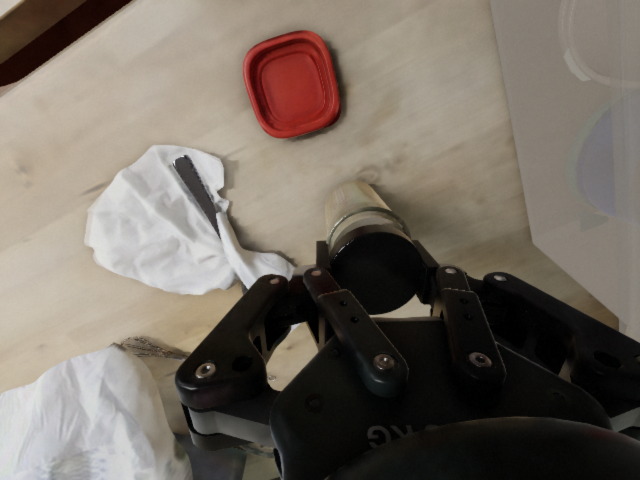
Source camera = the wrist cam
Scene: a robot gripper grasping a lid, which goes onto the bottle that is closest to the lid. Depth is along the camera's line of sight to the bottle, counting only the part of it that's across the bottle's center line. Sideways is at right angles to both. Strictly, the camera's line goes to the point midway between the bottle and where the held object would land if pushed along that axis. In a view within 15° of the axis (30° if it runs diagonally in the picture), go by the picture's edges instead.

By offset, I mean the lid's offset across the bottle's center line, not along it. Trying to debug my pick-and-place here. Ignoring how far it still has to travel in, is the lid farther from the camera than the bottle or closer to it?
Farther
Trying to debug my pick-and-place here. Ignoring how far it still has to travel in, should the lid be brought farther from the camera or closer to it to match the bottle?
Closer
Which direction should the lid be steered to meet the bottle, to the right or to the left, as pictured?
It should be steered to the right.
